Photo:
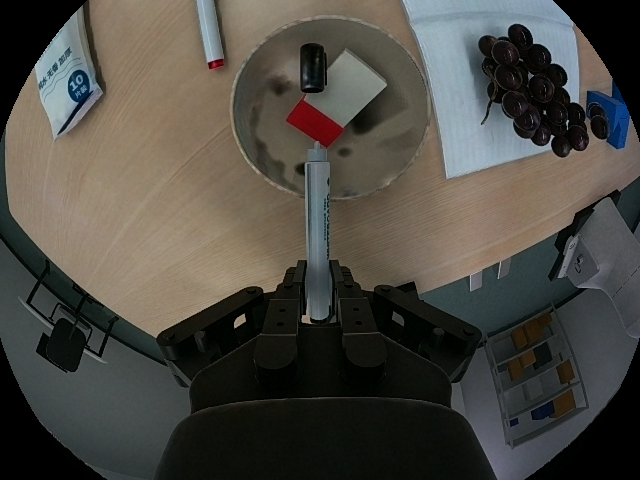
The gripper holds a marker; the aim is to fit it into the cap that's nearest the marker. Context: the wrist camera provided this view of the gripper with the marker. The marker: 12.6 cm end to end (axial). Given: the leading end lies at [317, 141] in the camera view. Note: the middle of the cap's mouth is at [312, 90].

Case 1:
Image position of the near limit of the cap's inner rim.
[312, 87]

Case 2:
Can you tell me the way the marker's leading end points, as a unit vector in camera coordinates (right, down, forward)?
[-0.01, -0.95, -0.30]

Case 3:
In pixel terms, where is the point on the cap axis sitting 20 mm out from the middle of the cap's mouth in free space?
[312, 121]

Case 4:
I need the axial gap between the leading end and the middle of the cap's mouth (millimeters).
32.6 mm

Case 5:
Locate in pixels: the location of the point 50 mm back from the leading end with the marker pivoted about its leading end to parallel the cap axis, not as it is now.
[318, 220]

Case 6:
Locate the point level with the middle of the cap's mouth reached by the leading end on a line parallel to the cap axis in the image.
[316, 89]

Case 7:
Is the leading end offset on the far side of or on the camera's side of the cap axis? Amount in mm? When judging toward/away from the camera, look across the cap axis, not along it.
Can't tell exactly from this view: probably between 7.0 mm to the camera's side and 4.0 mm to the far side. I'd look again from closer, or from another side.

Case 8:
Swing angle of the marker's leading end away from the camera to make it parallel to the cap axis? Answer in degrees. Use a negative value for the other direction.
-4

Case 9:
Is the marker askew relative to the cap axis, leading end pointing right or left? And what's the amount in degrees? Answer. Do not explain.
0 deg
